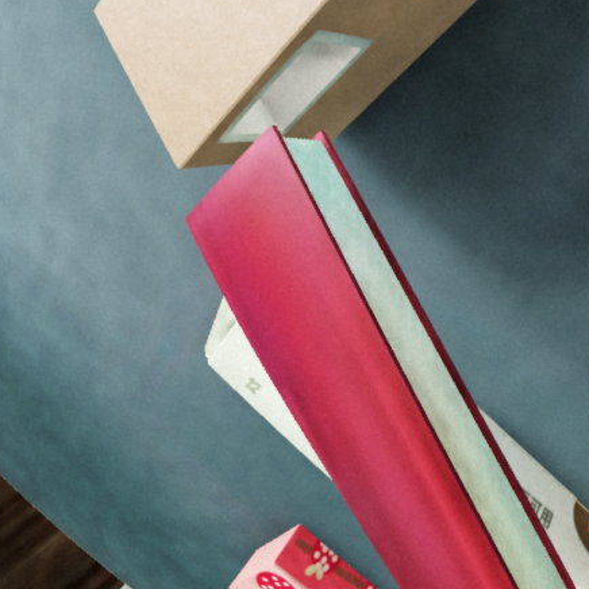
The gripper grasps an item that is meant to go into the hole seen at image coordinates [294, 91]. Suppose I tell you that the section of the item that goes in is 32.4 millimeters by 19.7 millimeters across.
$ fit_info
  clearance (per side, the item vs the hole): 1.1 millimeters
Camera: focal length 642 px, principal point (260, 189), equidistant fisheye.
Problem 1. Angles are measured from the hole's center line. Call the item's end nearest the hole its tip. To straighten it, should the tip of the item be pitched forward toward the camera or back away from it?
The tip should be pitched forward toward the camera.
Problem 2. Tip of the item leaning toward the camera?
No
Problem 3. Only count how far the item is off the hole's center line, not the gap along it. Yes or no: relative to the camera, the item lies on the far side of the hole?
No
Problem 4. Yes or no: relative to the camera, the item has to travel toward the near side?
No
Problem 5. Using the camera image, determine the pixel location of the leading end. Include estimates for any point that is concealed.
(253, 175)
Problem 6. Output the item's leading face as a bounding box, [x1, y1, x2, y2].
[182, 123, 324, 219]
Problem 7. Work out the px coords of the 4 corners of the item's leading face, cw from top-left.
(268, 123), (324, 129), (240, 216), (182, 219)
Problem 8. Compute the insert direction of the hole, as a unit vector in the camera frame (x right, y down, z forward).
[-0.49, -0.81, 0.33]
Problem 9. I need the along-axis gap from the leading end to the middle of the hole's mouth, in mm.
19 mm
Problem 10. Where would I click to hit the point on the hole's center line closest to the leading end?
(333, 149)
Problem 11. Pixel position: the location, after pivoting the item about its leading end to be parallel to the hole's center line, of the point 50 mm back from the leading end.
(371, 372)
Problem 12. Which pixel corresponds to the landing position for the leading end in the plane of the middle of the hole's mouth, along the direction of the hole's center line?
(214, 111)
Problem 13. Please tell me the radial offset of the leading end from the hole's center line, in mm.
24 mm
